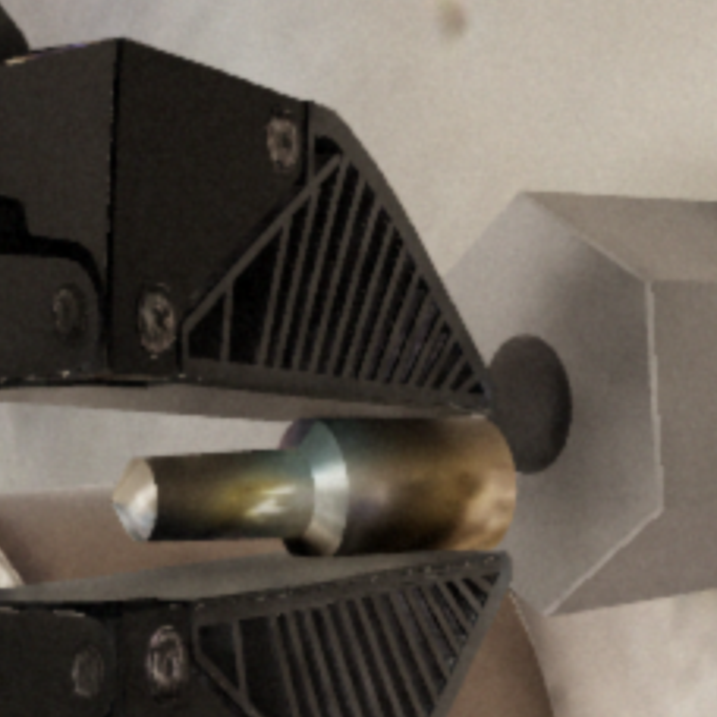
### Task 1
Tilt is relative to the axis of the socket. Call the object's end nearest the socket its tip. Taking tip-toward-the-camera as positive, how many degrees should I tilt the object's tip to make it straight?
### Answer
-2 degrees

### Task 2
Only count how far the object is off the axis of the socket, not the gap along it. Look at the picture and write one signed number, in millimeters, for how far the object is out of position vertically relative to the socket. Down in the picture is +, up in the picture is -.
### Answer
+8.4 mm

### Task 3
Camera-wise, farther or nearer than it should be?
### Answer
Nearer

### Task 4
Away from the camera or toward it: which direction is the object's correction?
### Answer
Away from the camera.

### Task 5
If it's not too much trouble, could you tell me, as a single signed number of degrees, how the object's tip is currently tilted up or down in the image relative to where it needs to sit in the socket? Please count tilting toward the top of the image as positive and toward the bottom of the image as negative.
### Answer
-2°
